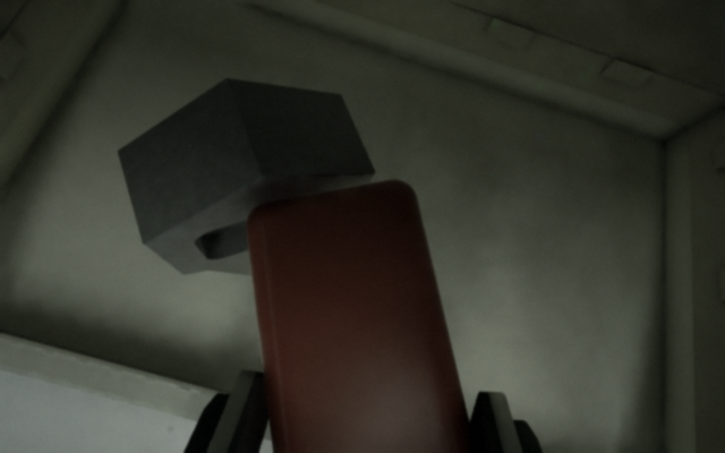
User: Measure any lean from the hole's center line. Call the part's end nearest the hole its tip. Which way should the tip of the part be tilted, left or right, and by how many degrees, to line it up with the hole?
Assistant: Left, 11.3 degrees
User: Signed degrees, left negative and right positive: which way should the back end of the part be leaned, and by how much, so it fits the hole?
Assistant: +11.3°
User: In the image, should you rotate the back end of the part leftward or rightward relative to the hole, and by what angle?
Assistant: Rightward, 11.3°
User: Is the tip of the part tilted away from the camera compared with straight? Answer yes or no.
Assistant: no
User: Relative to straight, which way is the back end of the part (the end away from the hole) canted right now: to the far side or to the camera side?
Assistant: Far side
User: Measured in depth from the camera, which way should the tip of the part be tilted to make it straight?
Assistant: Away from the camera
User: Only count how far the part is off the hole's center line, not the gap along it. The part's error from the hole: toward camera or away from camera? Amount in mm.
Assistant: Toward camera, 24.2 mm.
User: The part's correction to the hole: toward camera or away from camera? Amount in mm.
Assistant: Away from camera, 24.2 mm.
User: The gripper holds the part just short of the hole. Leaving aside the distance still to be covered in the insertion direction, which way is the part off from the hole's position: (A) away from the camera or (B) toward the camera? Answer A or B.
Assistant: B
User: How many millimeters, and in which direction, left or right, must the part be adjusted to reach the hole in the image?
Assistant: 23.8 mm, left
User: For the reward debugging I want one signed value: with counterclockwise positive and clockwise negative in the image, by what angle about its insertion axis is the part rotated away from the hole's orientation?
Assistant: 11.0°
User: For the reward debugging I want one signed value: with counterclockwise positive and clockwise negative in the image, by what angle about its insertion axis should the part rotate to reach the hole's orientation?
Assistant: -11.0°
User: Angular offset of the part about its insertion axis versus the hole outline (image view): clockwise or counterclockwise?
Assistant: counterclockwise
